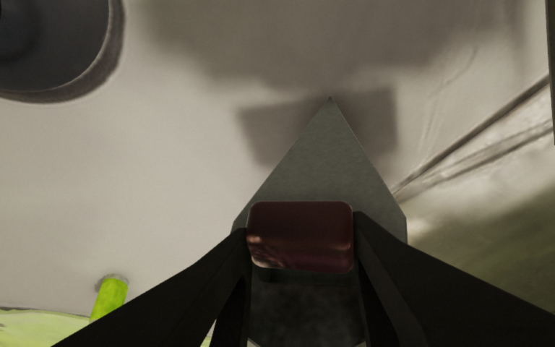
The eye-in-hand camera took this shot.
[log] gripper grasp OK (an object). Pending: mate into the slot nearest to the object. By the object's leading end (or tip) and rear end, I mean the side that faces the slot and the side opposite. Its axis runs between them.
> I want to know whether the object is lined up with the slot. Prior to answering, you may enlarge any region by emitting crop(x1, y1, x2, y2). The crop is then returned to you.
crop(210, 107, 450, 347)
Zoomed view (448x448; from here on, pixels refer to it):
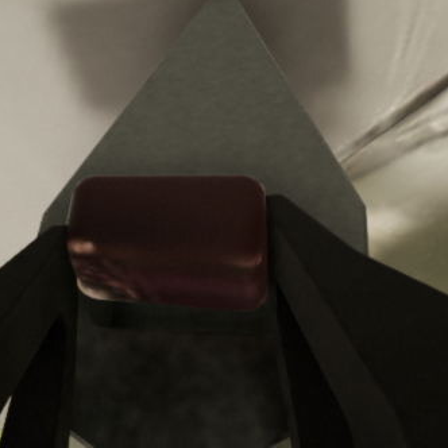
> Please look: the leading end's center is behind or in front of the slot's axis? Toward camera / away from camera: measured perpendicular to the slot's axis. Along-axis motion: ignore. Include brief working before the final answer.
Leading end at [175, 270], slot at [185, 290]
Gap along the axis ≈ 3.8 mm
Pushed straight in, it lands at [179, 281]
Its miss has a component of 10.2 px away from the viewer
Scale that way ≈ 4.79 px/mm
Offset = 10.2 / 4.79 = 2.1 mm
=> Behind
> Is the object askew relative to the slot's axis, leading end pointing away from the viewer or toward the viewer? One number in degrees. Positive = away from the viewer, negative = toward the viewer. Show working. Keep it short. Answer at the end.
If it were straight, the object would be seen about 36° from end-on
It's seen about 26° from end-on
Its rear end leans 36 - 26 = 10° toward the viewer, so its leading end points away from the viewer
=> 10
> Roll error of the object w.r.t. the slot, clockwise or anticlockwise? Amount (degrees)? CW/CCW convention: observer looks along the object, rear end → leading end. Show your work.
Across its leading end, its midline runs from [89, 265] to [265, 274]
Matched to the slot, that would run from [89, 269] to [265, 271]
So it's rolled about 2° clockwise
=> Clockwise, 2°
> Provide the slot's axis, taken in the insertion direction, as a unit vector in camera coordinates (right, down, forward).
[0.24, 0.67, 0.70]
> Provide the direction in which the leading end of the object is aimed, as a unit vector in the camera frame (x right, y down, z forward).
[0.24, 0.53, 0.81]
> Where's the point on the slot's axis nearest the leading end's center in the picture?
[180, 278]
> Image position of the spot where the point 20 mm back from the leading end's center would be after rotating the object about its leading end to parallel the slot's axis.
[149, 199]
